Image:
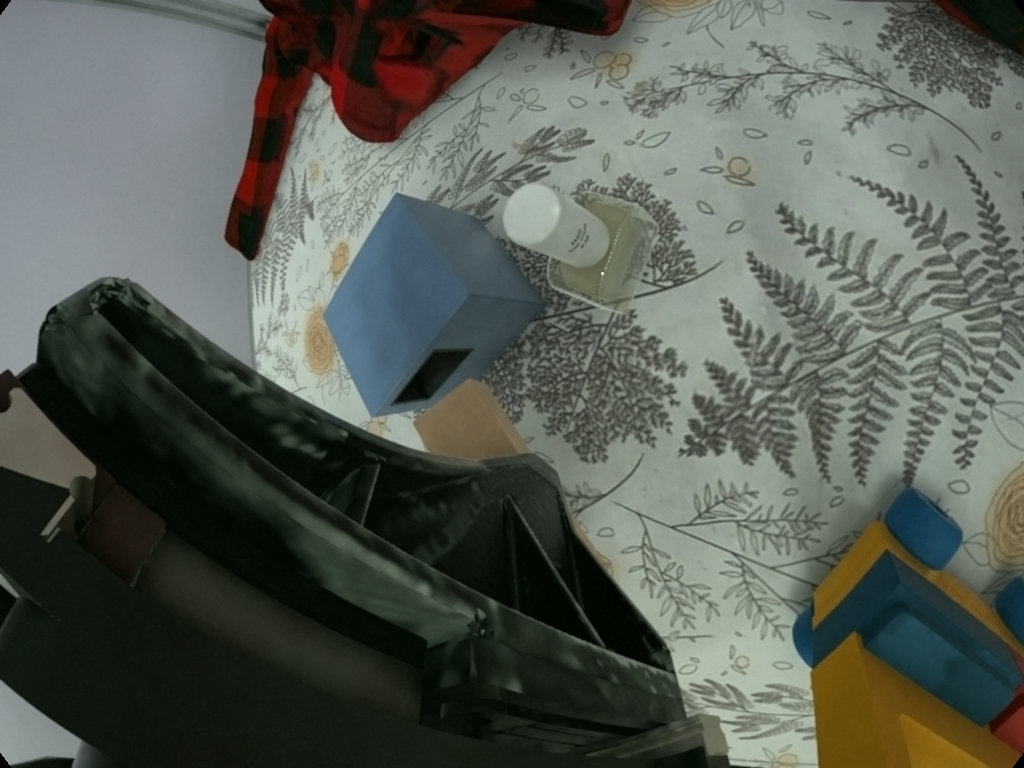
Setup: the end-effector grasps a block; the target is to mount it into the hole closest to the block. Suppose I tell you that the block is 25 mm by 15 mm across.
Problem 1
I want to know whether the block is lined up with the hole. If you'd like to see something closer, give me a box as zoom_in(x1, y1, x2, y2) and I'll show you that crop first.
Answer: zoom_in(310, 280, 570, 540)
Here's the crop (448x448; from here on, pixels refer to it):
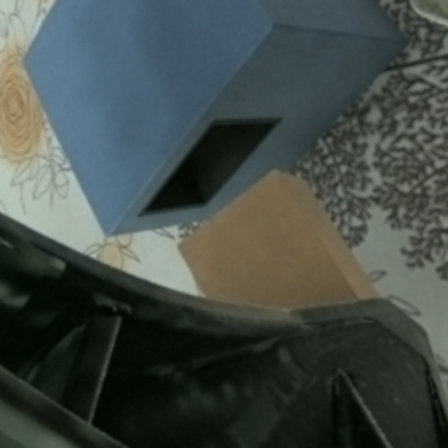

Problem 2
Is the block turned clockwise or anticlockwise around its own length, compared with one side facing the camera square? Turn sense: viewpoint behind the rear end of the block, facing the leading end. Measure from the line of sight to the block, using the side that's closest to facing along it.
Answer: anticlockwise

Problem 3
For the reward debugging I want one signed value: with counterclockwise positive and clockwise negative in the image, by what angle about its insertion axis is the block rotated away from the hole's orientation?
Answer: -21°

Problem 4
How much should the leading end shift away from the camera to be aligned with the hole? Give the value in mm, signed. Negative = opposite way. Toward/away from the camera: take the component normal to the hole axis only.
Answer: 12.4

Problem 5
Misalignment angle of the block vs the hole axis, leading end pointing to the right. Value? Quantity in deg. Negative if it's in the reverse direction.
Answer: 0

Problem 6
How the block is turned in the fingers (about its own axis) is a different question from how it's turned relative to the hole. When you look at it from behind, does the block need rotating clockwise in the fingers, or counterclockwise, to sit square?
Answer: counterclockwise

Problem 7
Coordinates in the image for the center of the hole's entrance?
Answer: [209, 167]

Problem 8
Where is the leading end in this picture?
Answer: [240, 211]

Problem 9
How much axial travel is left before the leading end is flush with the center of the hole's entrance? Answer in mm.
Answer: 16.8 mm

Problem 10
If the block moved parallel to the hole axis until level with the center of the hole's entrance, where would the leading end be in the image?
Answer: [200, 144]

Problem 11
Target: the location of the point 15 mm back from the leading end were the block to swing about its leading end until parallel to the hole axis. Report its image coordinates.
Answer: [280, 275]

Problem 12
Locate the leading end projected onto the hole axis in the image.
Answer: [247, 230]
